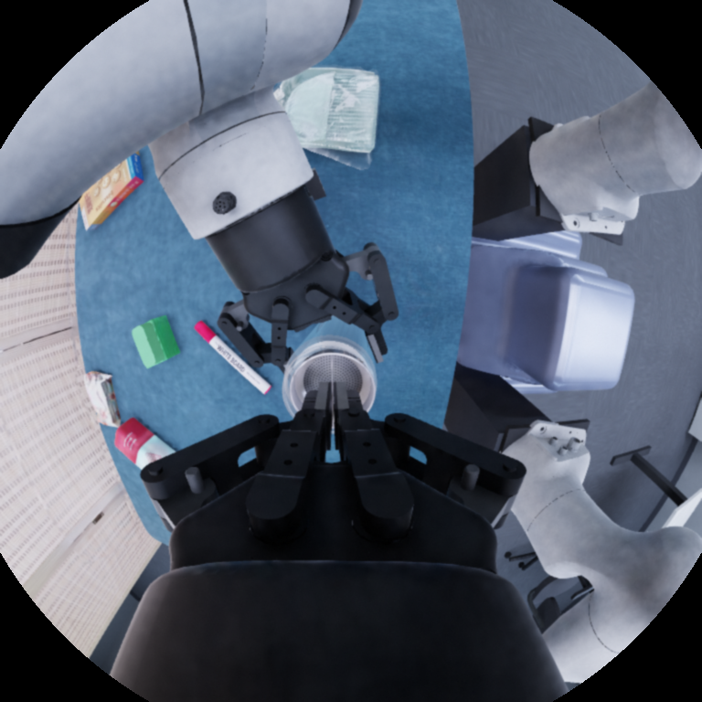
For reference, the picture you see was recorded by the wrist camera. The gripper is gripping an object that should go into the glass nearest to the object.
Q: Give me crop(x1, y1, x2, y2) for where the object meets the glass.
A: crop(190, 250, 410, 470)
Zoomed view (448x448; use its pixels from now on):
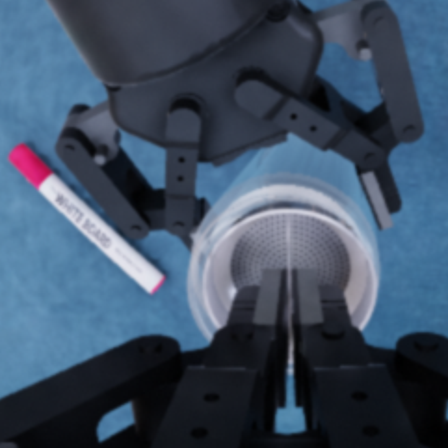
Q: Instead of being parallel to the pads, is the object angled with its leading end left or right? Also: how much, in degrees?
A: Right, 1°
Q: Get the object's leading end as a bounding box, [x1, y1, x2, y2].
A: [223, 206, 357, 326]
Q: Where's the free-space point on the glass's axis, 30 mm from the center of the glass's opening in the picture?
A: [264, 342]
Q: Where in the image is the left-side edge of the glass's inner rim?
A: [196, 274]
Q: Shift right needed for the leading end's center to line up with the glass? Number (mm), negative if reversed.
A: -1.8
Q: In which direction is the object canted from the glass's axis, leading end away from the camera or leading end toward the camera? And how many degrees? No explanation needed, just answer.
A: Toward, 3°
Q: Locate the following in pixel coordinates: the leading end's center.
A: [290, 269]
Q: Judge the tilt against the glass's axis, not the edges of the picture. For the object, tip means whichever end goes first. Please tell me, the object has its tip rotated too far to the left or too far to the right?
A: Too far to the left.
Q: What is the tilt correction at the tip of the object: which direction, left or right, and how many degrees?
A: Right, 5°
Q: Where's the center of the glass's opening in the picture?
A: [276, 297]
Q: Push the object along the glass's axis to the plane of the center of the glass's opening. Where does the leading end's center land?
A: [292, 262]
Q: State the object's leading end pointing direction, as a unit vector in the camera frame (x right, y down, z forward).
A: [-0.04, -0.34, 0.94]
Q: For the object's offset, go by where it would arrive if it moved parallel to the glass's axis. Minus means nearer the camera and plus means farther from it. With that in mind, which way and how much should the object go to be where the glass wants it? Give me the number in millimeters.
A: +13.4 mm
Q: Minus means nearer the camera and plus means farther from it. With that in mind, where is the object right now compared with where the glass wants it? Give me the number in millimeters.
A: -13.4 mm
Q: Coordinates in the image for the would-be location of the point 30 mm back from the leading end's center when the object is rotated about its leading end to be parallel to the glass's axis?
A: [279, 312]
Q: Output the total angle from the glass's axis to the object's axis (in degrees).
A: 6°
